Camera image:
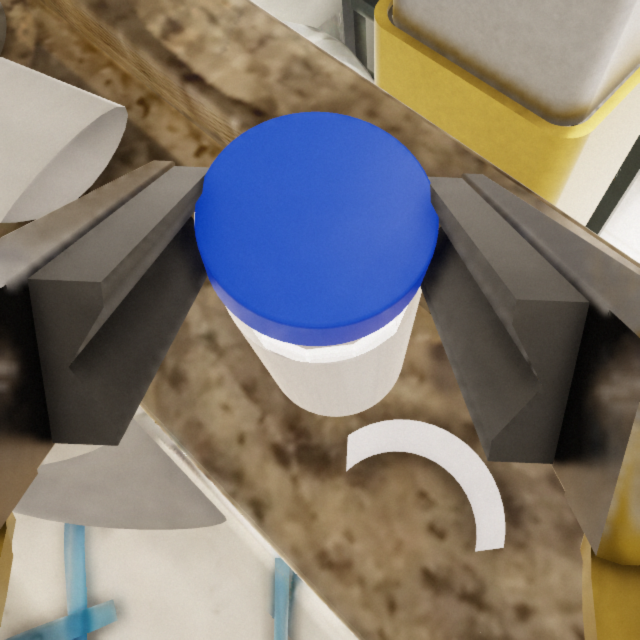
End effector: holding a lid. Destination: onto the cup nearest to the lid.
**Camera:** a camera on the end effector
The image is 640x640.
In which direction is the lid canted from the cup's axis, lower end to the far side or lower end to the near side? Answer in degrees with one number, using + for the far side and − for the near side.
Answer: +4

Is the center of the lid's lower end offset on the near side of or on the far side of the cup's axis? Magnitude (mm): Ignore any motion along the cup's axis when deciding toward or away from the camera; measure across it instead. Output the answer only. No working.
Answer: 2 mm to the far side

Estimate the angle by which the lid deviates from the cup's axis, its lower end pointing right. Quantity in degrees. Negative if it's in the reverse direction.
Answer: -5

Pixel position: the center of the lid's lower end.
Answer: (316, 237)

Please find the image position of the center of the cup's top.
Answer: (321, 268)

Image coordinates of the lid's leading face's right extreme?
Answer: (427, 222)

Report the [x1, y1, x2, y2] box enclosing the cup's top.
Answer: [232, 191, 413, 354]

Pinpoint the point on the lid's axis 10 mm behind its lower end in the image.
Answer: (316, 212)

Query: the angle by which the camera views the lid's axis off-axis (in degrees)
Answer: 27

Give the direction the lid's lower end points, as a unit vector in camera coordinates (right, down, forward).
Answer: [-0.02, 0.34, 0.94]

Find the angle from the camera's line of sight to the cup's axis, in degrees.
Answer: 27

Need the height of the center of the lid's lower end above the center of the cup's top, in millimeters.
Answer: 10

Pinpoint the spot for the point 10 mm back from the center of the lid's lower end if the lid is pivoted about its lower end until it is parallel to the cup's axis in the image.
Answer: (311, 210)

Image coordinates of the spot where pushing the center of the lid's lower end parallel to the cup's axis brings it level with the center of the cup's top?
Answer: (320, 261)
